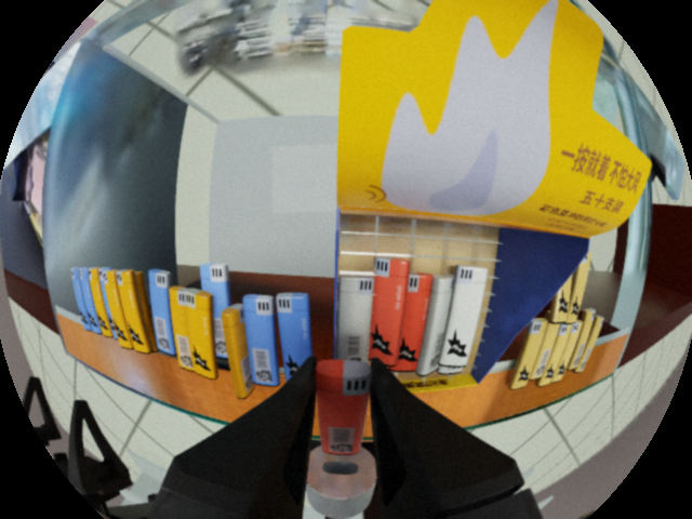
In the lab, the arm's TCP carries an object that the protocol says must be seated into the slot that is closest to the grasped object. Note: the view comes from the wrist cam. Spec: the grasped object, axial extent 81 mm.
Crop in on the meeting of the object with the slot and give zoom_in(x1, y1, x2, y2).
zoom_in(230, 299, 450, 519)
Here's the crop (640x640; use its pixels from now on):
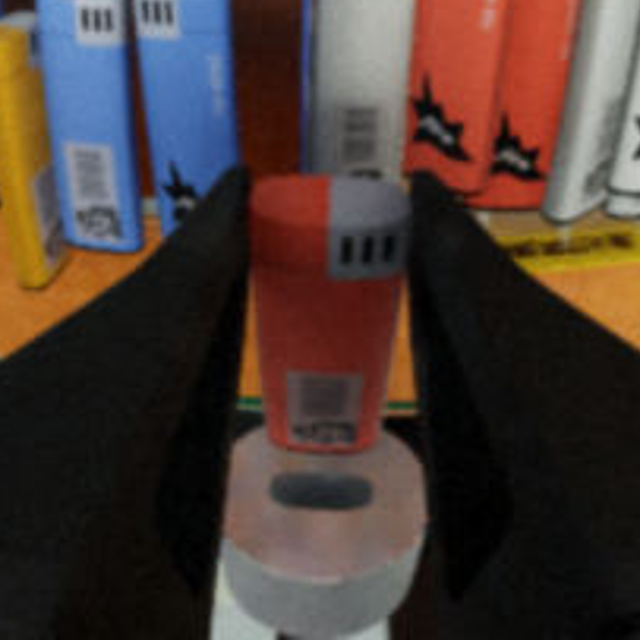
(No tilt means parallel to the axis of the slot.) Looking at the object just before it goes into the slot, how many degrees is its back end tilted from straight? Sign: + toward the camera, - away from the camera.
+11°
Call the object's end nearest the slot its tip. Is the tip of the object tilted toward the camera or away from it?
away
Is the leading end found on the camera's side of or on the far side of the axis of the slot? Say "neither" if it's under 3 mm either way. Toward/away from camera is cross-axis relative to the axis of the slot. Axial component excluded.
neither
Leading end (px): x=322, y=433
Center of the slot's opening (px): x=321, y=491
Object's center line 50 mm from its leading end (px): x=326, y=316
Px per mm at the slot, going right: 4.1
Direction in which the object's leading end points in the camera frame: [-0.03, 0.94, 0.35]
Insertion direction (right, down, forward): [-0.03, 0.98, 0.17]
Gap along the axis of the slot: 29 mm
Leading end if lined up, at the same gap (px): x=323, y=430
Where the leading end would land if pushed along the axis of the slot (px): x=320, y=494
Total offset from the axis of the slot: 1 mm
